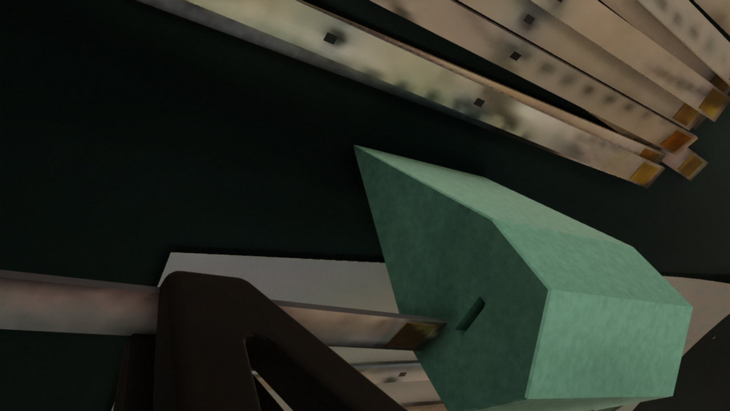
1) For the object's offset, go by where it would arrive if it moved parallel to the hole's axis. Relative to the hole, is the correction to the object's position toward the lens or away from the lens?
Toward the lens

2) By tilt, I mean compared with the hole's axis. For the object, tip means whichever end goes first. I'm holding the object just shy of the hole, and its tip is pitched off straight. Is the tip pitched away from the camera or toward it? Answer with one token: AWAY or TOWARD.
AWAY

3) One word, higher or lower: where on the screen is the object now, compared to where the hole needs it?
lower

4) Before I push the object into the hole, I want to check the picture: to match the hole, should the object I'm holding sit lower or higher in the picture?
higher

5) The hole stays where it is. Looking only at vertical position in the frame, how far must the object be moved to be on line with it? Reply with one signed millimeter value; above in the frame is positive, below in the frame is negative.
+4.2 mm
